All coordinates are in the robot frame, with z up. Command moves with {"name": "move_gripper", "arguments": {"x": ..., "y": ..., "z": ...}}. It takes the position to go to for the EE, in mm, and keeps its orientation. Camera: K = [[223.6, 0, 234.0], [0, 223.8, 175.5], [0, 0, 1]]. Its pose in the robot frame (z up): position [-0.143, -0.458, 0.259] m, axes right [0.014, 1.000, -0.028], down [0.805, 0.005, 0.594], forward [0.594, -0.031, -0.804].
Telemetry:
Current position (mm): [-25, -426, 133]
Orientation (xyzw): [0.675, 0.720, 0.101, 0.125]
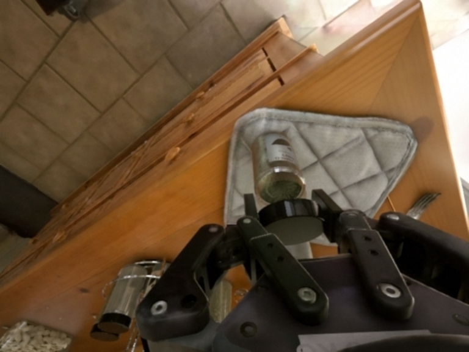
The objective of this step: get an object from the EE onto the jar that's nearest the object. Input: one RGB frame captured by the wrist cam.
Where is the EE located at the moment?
[-25, -426, 133]
